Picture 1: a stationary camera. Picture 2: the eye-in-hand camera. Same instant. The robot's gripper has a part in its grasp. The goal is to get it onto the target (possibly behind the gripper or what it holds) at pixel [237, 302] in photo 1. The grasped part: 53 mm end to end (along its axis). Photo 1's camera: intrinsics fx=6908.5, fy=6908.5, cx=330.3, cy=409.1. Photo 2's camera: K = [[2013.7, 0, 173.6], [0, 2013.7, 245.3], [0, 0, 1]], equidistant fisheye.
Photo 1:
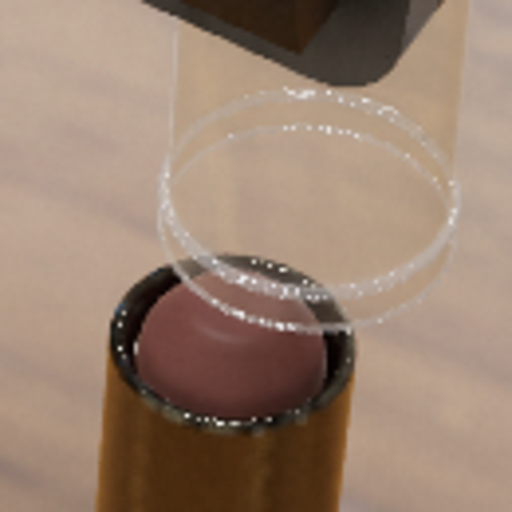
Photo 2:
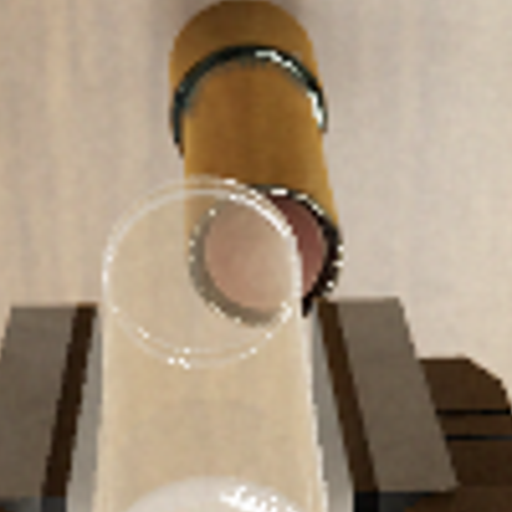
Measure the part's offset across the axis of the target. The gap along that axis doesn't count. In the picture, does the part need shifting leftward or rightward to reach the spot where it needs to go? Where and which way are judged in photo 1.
It needs shifting leftward.
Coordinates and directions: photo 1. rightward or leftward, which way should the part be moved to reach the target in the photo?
leftward
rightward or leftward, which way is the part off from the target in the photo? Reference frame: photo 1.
rightward
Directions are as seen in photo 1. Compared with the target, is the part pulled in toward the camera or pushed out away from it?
Pushed out
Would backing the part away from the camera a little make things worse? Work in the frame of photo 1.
Yes
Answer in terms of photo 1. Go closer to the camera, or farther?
Closer.
